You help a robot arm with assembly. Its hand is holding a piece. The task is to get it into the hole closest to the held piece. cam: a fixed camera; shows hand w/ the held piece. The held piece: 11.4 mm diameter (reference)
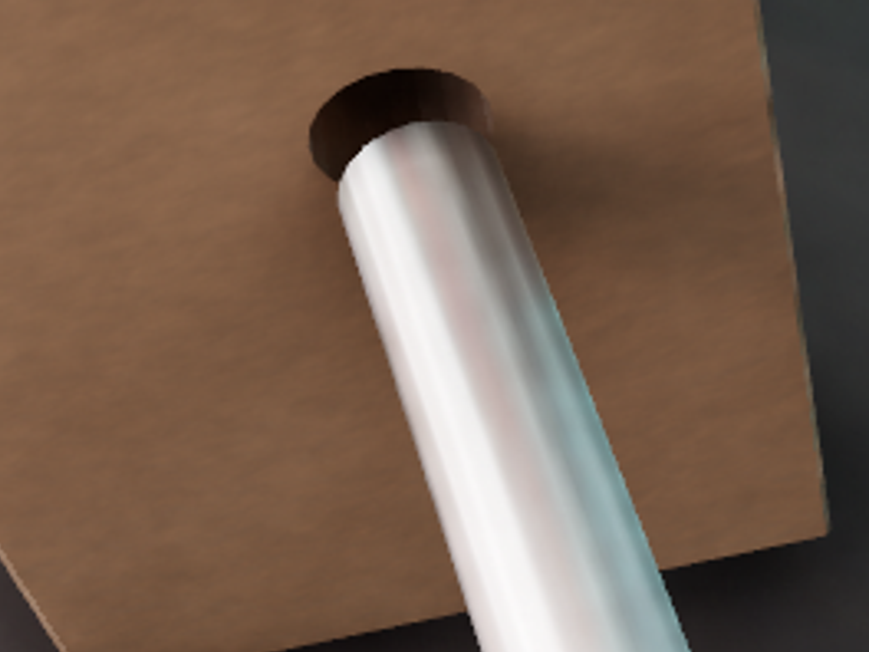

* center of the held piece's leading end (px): [418, 185]
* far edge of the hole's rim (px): [411, 192]
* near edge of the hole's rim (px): [390, 69]
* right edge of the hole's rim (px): [493, 116]
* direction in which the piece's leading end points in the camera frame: [-0.18, -0.73, 0.66]
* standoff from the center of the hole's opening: 1.4 mm
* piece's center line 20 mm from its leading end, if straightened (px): [457, 419]
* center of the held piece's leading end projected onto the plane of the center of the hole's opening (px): [416, 169]

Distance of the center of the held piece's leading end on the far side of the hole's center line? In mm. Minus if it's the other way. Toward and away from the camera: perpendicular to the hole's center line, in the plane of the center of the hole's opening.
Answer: 4.1

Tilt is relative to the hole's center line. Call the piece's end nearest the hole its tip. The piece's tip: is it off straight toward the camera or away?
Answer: Away, by 7°.

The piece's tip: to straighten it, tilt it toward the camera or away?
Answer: Toward, by 7°.

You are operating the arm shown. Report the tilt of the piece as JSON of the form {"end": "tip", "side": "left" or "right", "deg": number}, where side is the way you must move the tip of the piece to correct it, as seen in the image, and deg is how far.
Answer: {"end": "tip", "side": "right", "deg": 7}

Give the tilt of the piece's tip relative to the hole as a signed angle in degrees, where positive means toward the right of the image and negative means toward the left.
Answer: -7°
